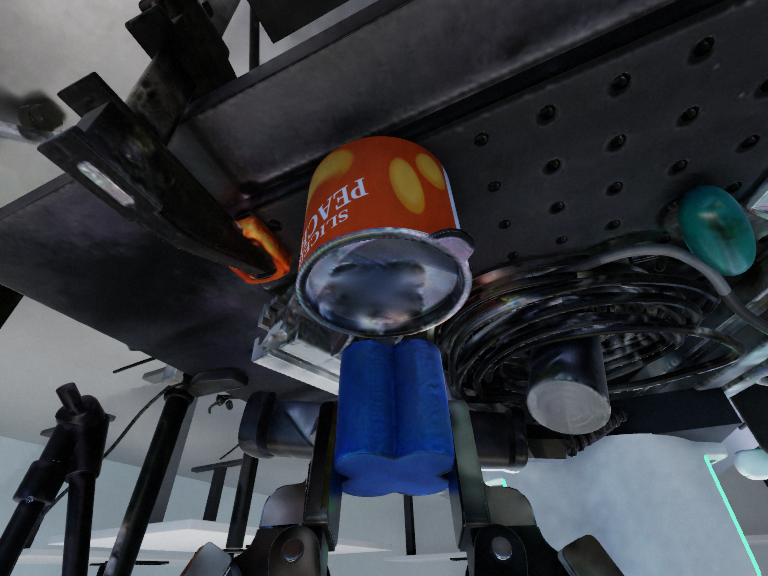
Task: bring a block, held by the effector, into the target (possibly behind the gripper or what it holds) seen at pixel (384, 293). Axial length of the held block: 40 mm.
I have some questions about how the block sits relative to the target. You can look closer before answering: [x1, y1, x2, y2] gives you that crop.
[190, 90, 650, 550]
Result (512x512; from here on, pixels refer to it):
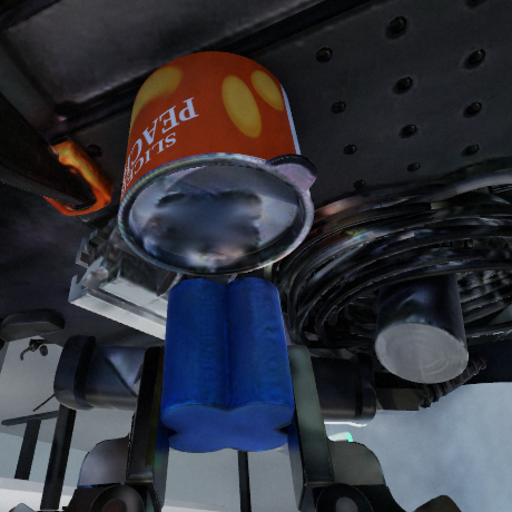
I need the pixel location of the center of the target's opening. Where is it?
[216, 226]
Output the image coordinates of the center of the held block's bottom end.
[223, 310]
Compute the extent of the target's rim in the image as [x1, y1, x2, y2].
[129, 165, 303, 271]
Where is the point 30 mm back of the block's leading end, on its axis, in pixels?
[226, 395]
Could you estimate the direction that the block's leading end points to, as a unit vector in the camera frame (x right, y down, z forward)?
[-0.02, -0.69, 0.72]
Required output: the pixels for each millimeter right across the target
3.0
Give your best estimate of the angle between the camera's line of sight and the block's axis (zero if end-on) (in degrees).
56 degrees
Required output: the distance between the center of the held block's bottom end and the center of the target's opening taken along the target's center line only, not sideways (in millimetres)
19.1 mm
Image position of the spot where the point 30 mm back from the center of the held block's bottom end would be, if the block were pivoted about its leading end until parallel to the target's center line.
[226, 400]
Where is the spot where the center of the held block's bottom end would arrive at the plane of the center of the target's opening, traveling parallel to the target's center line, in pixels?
[221, 263]
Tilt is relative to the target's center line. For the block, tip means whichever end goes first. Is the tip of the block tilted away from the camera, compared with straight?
Yes
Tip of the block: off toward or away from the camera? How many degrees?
Away, 8°
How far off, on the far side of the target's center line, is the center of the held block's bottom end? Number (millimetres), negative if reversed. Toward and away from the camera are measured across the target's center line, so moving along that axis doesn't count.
22.8
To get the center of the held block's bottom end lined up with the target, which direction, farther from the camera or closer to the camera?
Closer
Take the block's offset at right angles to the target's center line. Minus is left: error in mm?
1.2 mm
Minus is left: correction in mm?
-1.2 mm
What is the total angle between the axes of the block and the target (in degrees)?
8 degrees
